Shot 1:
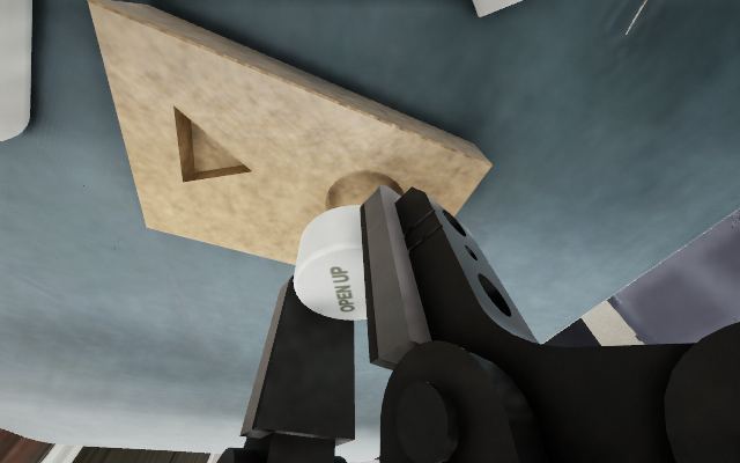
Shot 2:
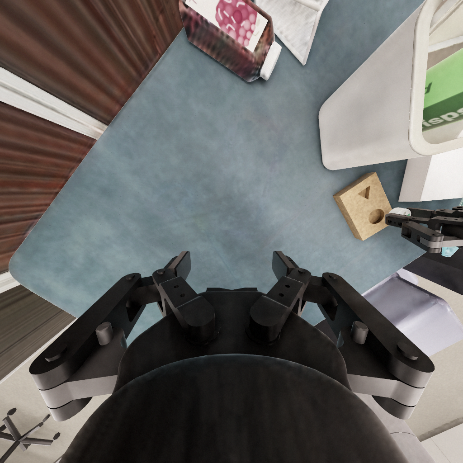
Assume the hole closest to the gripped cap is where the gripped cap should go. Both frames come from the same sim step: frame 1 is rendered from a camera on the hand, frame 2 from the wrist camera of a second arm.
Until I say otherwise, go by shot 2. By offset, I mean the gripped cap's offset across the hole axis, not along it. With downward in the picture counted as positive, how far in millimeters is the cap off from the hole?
-8 mm
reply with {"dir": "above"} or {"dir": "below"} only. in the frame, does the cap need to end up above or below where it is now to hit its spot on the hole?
{"dir": "below"}
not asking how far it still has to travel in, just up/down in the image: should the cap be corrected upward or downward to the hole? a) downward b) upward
a
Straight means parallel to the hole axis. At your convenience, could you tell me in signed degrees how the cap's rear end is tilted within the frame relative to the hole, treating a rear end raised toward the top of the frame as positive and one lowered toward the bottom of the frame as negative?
-3°
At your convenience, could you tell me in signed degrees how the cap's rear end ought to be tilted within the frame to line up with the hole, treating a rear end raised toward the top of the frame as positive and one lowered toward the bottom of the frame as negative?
+3°
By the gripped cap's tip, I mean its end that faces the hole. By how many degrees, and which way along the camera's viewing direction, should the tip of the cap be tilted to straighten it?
4° away from the camera
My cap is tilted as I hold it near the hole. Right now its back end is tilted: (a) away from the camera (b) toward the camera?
a
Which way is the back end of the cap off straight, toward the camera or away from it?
Away from the camera, by 4°.
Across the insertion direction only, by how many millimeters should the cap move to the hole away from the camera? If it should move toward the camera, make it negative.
-1 mm
